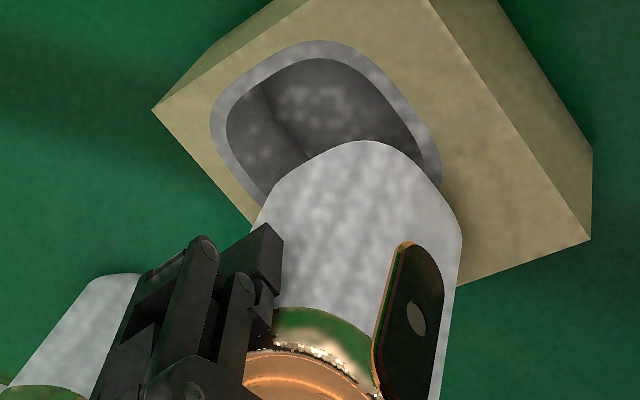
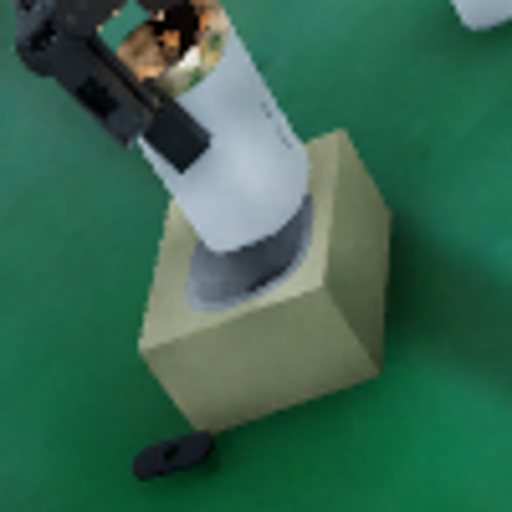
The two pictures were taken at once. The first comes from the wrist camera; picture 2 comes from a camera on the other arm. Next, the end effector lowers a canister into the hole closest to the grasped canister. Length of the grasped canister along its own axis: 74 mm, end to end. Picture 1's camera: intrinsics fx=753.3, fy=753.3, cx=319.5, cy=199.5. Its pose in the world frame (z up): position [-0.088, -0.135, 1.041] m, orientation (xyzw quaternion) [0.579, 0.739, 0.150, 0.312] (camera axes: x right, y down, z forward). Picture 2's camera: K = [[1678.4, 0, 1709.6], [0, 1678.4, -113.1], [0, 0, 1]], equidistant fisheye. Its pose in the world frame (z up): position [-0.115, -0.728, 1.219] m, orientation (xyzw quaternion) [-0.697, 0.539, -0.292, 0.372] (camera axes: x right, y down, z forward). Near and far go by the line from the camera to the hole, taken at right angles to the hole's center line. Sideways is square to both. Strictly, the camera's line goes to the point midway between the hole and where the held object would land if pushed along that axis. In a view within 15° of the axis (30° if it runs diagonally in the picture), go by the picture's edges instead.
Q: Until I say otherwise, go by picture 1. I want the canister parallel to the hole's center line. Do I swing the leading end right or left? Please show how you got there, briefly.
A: Leading end at x=364, y=220
50 mm back along its center line: x=321, y=352
If it were straight, that would be at x=311, y=352
The difference has a component of 8.8 px right
At about 4.41 px/mm, that's 8.8 / 4.41 = 2.0 mm
Its back end leans asin(2.0 / 50) = 2° that way, so its leading end points left
Answer: Right
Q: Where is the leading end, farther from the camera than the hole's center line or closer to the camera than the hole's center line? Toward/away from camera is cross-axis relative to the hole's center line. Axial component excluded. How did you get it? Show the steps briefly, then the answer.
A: Picture 1: leading end at x=364, y=220, hole at x=322, y=151
Picture 2: leading end at x=259, y=203, hole at x=249, y=249
Let g be the gap along the axis, d the offset away from picture 1's camera, and s the offset to the right in picture 1
s ≈ 18.4 mm
In picture 1 it looks 11.3 mm out along the axis: 0.6 g + 0.8 d - 0.06 s = 11.3
In picture 2 it looks 11.3 mm out along the axis: 0.86 g + 0.04 d + 0.5 s = 11.3
Solving: g = 1.8 mm, d = 14.2 mm
Answer: Farther
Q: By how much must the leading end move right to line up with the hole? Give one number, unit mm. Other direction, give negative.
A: -18.4
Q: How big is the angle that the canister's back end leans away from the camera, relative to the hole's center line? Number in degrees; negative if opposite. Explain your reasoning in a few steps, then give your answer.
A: If it were straight, the canister would be seen about 41° from end-on
It's seen about 39° from end-on
Its back end leans 41 - 39 = 2° closer to the camera, so its leading end points farther from the camera
Answer: -2
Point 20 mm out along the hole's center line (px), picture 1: x=299, y=194
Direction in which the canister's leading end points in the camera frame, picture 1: [0.24, -0.58, 0.78]
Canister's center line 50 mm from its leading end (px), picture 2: x=192, y=96
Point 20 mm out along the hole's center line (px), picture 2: x=223, y=207
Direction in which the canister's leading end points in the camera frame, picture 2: [0.05, 0.83, 0.56]
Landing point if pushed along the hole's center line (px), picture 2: x=261, y=207
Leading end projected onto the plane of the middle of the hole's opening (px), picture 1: x=365, y=216
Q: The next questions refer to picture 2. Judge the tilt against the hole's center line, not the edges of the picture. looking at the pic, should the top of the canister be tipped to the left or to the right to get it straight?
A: right
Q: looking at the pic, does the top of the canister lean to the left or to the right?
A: left
